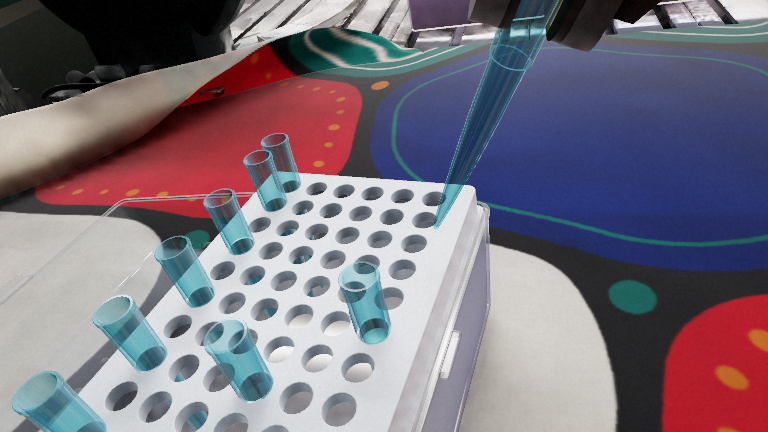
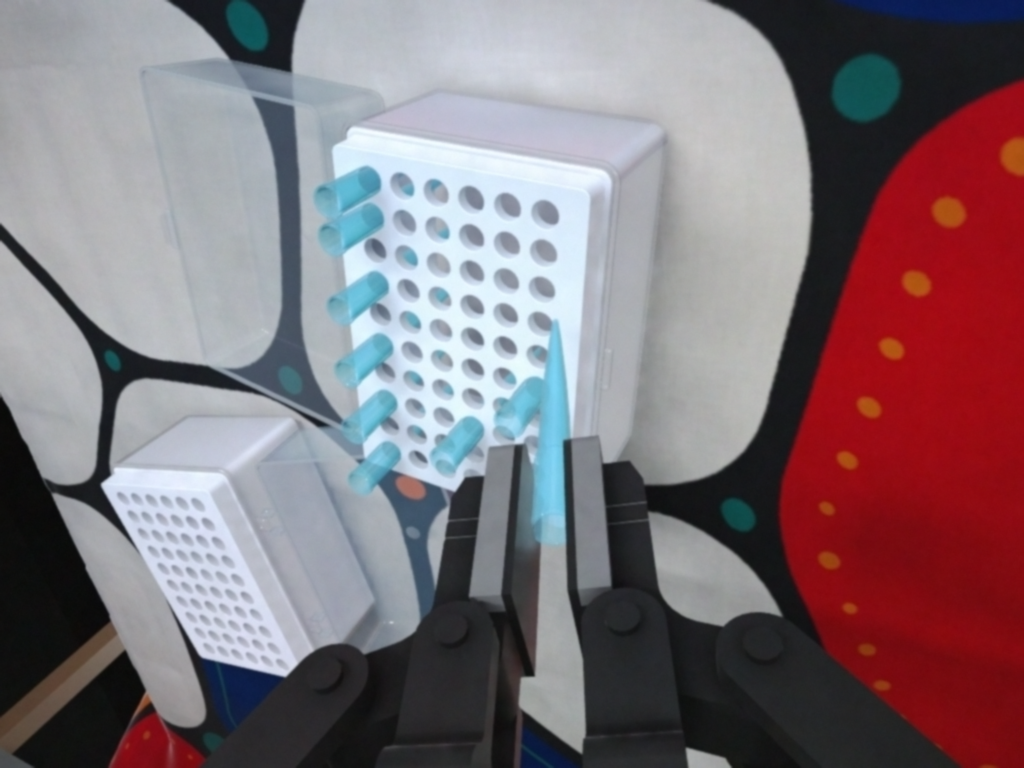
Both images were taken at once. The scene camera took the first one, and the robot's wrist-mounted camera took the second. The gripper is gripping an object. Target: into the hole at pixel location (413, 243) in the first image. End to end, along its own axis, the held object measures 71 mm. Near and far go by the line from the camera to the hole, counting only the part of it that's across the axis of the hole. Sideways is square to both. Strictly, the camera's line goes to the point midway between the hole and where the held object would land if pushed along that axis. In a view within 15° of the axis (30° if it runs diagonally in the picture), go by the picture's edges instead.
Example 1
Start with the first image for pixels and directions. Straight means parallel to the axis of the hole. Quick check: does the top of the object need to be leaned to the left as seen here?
Yes.

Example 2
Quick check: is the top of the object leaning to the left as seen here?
No.

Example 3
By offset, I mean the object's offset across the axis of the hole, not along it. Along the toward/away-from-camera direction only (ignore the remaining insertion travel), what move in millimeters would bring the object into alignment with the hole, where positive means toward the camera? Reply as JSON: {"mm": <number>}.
{"mm": -5.6}

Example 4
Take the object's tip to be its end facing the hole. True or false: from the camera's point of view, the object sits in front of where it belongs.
True

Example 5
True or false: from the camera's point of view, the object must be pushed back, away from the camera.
True

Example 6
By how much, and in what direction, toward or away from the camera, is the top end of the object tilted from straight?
13° toward the camera

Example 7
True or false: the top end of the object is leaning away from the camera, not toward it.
False

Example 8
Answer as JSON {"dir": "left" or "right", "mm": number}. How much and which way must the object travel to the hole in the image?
{"dir": "left", "mm": 6.5}

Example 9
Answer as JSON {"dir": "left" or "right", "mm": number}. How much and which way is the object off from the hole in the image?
{"dir": "right", "mm": 6.5}

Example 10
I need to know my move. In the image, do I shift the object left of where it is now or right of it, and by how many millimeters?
Left of it, 6.5 mm
